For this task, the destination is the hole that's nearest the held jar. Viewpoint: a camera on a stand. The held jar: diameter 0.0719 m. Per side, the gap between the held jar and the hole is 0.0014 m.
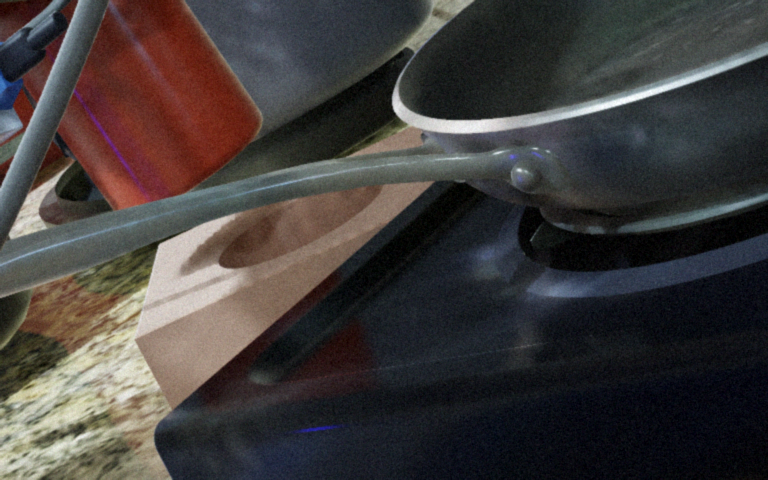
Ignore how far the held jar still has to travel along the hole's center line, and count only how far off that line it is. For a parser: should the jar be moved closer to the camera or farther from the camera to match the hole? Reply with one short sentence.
It should be moved closer to the camera.
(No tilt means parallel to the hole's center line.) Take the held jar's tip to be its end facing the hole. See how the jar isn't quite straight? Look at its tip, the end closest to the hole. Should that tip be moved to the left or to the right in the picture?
Left
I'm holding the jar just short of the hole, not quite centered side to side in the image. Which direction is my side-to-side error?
Leftward.
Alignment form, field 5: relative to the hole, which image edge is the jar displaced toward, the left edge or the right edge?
Left edge
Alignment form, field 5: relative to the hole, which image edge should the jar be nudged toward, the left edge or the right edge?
Right edge
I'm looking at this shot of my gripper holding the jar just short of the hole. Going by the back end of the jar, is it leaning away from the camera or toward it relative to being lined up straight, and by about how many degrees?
Away from the camera, 2°
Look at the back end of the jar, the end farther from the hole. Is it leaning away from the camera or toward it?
Away
